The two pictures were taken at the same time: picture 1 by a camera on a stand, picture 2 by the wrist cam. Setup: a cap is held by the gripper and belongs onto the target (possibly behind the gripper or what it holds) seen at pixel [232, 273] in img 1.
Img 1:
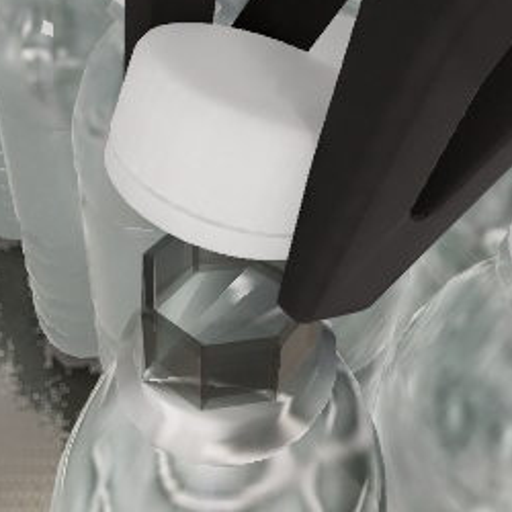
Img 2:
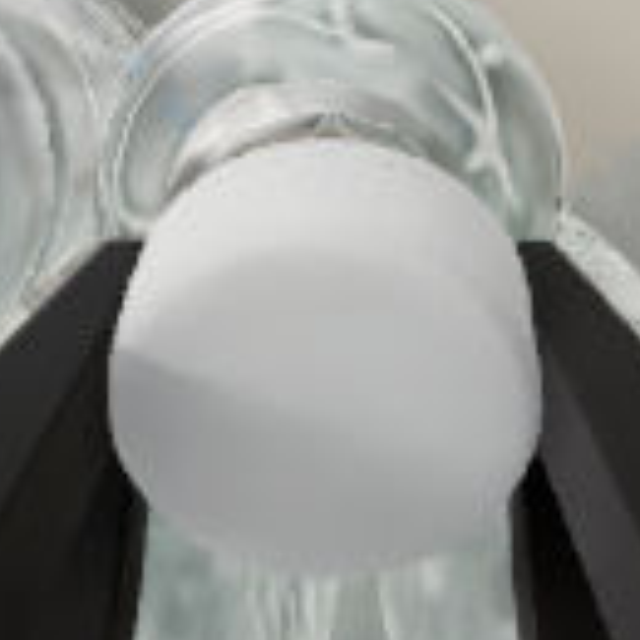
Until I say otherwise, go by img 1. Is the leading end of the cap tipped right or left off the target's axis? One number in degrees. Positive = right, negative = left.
-16
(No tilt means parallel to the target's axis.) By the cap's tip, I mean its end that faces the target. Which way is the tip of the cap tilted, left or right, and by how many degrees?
Left, 16 degrees
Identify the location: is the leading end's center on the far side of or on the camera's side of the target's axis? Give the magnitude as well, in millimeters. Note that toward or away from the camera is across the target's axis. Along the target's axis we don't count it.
far side, 1.7 mm
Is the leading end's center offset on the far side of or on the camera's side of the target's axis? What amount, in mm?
far side, 1.7 mm
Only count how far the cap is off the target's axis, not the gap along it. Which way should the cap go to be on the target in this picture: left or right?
right
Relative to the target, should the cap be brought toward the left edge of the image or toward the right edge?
It should be brought toward the right edge.
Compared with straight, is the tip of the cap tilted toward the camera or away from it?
The tip is tilted 12° toward the camera.
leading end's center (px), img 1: (229,180)
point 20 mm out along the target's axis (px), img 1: (236,149)
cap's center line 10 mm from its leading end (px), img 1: (256,105)
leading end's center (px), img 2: (330,313)
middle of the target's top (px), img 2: (313,273)
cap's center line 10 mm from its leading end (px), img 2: (324,390)
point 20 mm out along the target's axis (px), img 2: (302,324)
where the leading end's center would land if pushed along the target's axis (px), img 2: (335,279)
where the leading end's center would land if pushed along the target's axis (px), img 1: (226,262)
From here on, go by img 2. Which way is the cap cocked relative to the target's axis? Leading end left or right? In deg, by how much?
right, 1°
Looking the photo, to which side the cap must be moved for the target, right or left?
Left
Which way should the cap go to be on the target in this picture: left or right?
left
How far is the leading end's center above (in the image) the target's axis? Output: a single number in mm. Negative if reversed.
-0.5
